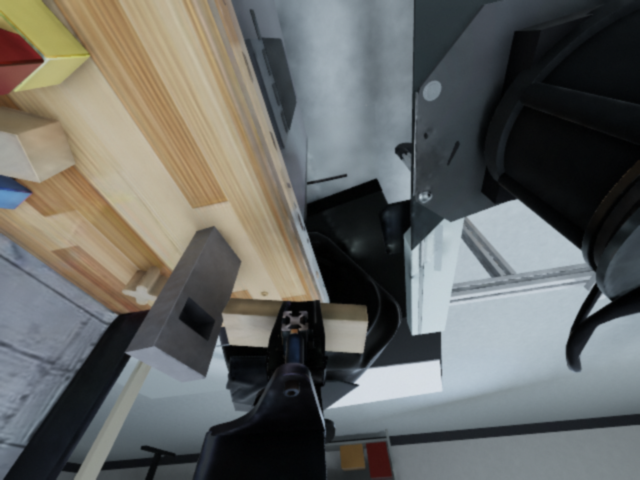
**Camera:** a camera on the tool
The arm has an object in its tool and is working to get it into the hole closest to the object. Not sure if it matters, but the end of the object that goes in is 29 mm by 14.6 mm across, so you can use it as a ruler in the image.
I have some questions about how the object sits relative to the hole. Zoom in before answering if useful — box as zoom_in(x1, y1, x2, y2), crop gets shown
zoom_in(160, 170, 420, 430)
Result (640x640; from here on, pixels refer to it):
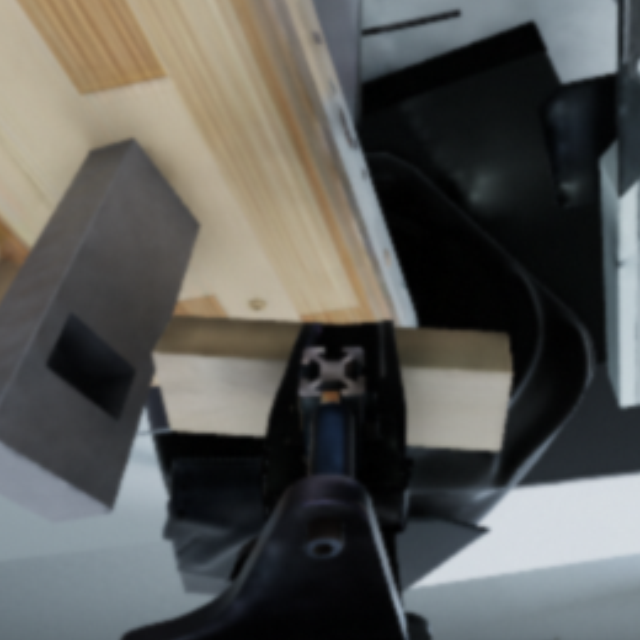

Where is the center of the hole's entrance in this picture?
(95, 367)

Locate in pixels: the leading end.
(171, 372)

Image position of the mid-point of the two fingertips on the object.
(347, 378)

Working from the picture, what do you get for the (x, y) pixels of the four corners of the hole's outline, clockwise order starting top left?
(70, 311), (136, 369), (118, 422), (45, 365)

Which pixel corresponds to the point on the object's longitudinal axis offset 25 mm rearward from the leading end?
(261, 379)

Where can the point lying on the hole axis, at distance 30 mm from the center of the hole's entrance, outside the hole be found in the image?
(192, 346)

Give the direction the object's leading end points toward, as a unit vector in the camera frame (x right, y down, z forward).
[-1.00, -0.05, 0.07]

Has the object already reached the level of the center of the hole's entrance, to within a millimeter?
no

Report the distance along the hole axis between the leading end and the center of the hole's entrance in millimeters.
21.3 mm

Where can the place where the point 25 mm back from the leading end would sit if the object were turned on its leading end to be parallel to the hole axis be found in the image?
(255, 354)

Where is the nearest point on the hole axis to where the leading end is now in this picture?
(163, 352)

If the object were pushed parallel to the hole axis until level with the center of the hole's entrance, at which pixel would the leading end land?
(102, 387)

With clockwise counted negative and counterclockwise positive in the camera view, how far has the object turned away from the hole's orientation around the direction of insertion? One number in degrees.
-13°

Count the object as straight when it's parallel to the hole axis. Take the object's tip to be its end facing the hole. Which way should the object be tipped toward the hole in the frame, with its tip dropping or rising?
dropping

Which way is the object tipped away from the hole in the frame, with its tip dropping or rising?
rising

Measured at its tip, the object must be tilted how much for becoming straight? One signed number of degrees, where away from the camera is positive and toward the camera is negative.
+10°

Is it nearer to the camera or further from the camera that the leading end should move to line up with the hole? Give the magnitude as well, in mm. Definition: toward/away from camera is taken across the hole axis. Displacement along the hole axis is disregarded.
2.2 mm nearer

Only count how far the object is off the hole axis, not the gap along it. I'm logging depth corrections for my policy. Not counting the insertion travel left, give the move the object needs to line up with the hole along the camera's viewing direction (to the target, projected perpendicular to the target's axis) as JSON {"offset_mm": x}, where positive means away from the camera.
{"offset_mm": -2.2}
